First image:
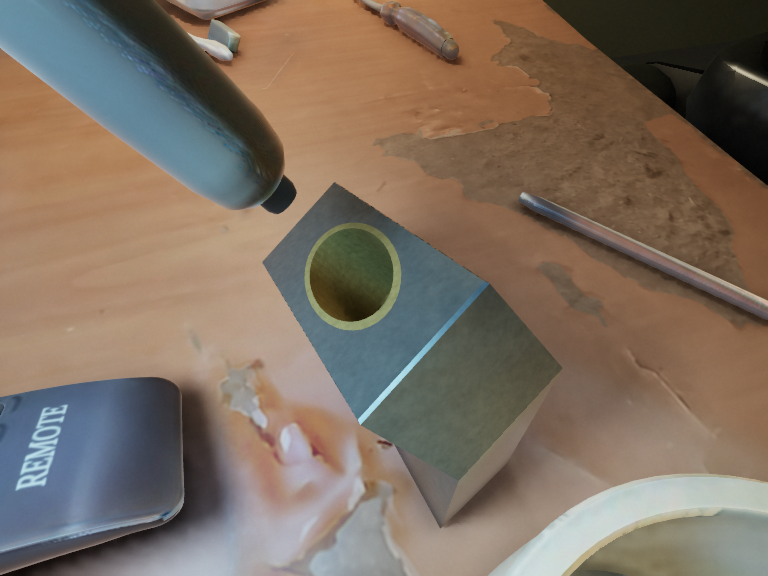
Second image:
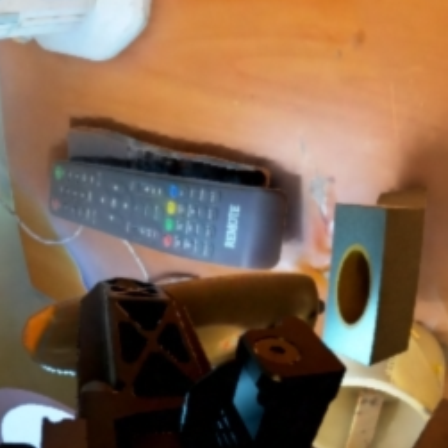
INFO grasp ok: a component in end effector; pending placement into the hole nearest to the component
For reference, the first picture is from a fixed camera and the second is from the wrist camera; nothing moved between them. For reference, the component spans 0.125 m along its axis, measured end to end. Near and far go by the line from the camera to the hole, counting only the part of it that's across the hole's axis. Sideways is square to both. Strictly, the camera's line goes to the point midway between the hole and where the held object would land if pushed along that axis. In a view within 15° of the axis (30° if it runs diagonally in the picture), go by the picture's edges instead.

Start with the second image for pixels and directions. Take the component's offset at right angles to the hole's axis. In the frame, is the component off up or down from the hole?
down
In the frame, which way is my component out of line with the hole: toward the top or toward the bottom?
bottom
